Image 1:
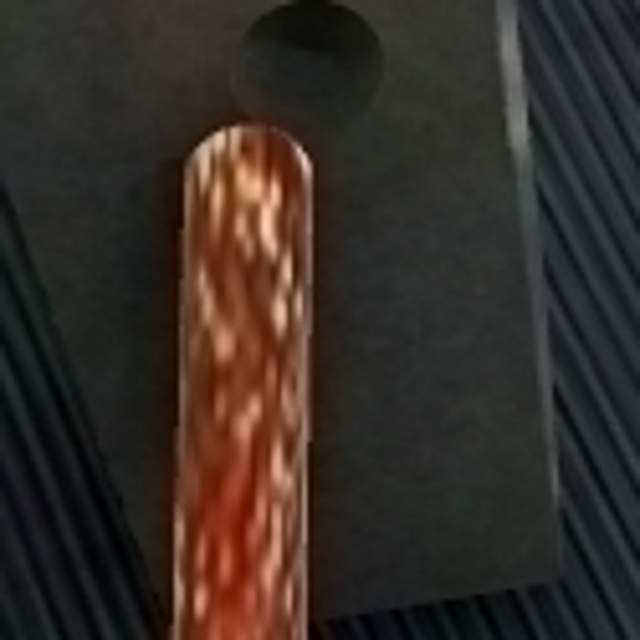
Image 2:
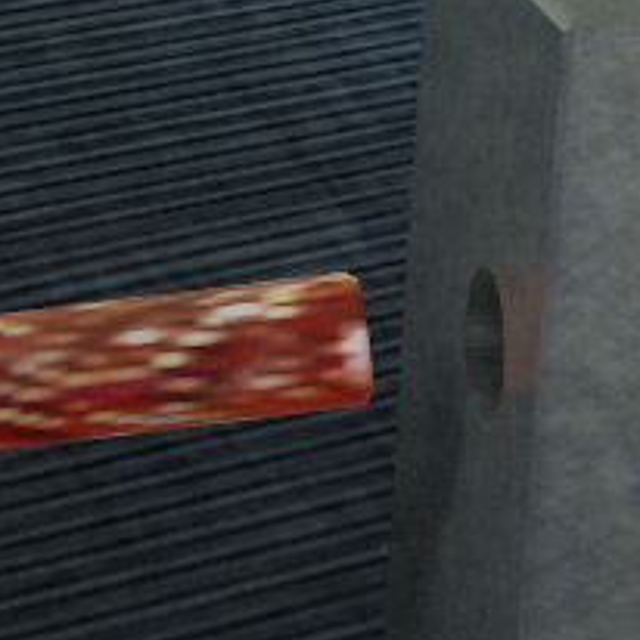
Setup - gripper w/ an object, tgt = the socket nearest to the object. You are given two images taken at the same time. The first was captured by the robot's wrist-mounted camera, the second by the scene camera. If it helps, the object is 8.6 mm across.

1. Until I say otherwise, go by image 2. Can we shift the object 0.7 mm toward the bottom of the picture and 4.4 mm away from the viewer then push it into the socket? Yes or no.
No. That move goes the wrong way. Swing the object's rear end 6° toward the top of the picture and 5° toward the viewer, pivoting on its leading end. Shift the object 0.7 mm toward the bottom of the picture and 4.4 mm toward the viewer. Then guide it straight in.

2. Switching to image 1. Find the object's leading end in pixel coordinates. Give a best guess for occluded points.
(248, 169)

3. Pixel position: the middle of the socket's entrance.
(306, 70)

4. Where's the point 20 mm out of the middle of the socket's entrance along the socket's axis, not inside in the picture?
(311, 292)

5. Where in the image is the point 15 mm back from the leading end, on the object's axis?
(244, 361)

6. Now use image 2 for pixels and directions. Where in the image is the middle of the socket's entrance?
(484, 347)

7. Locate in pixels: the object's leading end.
(361, 338)

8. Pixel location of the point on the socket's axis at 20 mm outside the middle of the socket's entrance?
(170, 352)

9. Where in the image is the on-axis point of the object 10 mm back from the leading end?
(206, 357)

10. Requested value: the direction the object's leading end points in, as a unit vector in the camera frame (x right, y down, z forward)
[0.99, -0.12, 0.10]

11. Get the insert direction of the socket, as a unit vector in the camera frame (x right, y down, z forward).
[0.98, -0.01, 0.19]

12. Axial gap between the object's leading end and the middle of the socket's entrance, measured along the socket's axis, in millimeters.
7.0 mm

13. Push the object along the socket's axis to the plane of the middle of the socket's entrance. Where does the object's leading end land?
(467, 336)

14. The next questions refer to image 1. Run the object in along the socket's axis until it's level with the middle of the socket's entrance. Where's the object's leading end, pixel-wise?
(247, 95)

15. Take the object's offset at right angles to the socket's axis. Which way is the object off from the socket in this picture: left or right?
left

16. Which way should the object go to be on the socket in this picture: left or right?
right
